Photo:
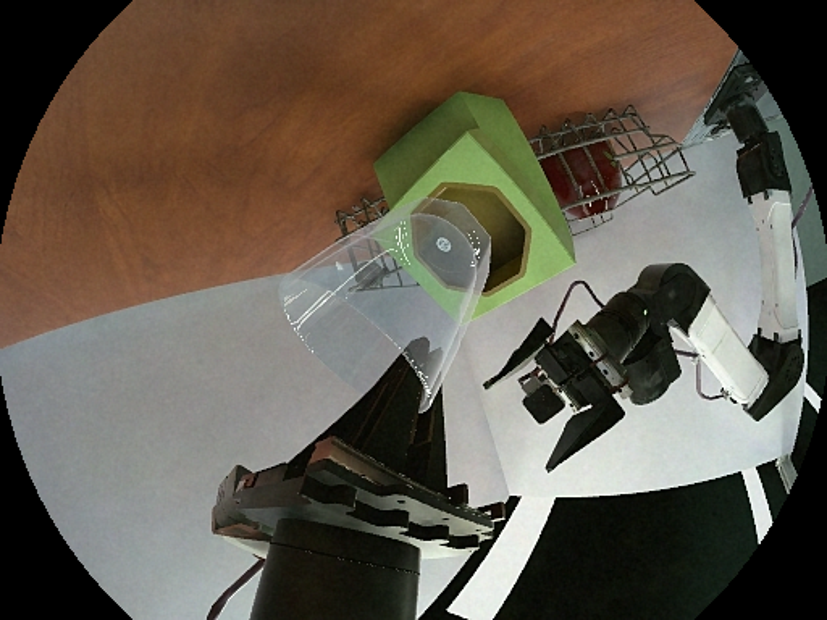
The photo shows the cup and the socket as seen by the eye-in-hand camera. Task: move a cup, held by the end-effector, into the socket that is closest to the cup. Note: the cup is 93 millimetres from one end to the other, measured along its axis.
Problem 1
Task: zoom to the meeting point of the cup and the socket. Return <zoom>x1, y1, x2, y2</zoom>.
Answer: <zoom>260, 60, 570, 370</zoom>
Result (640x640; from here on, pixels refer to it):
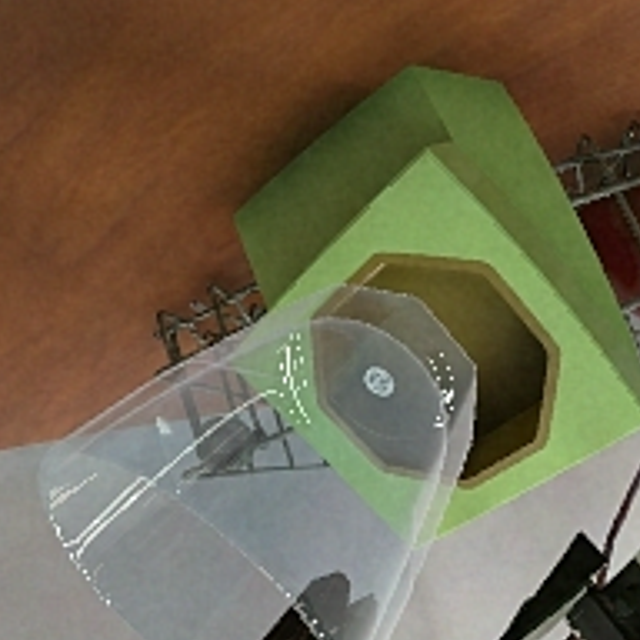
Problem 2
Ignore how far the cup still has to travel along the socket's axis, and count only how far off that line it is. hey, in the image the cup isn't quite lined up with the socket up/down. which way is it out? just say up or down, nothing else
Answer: up
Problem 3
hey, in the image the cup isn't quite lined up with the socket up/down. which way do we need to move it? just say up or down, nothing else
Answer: down
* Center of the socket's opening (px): [429, 378]
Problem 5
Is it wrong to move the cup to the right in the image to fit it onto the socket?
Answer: No
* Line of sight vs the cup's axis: 42°
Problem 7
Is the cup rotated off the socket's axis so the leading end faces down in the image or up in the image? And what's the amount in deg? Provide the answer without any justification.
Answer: Up, 7°
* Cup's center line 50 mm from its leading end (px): [289, 481]
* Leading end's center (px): [382, 378]
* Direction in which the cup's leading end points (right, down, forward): [0.52, -0.65, 0.56]
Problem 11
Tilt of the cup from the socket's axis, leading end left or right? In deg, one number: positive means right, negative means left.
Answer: 8
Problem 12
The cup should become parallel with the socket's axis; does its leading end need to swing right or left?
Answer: Left
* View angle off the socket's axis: 29°
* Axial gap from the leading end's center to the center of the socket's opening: 11.7 mm
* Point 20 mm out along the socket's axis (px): [411, 407]
